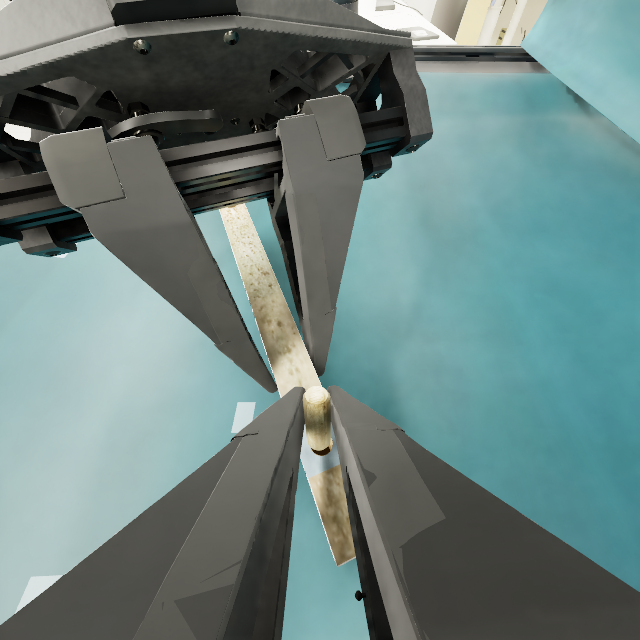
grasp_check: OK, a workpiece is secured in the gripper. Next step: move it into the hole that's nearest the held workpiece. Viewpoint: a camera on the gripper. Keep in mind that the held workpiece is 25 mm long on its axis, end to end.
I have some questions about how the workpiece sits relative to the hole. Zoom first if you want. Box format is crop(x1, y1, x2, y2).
crop(260, 360, 380, 480)
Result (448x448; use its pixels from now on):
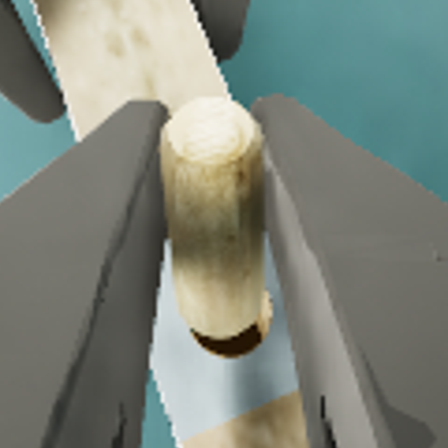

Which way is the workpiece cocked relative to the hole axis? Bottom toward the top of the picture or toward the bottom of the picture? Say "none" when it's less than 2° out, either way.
down

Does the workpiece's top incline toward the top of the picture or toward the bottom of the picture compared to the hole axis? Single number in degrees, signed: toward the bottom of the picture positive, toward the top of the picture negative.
-17

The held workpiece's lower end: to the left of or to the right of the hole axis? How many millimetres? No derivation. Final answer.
1 mm left

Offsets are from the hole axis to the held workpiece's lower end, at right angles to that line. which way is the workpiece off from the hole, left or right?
left

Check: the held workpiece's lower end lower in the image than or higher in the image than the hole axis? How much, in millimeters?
0 mm
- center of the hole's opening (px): (229, 311)
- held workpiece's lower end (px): (220, 303)
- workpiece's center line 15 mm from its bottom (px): (214, 205)
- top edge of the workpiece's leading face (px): (220, 263)
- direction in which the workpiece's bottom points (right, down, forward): [0.03, 0.79, 0.61]
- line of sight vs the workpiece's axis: 29°

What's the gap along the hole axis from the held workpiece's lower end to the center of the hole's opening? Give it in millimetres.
Can't tell exactly from nearly end-on: about 0 to 7 mm. A side view would settle it.
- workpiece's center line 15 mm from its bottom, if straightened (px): (218, 258)
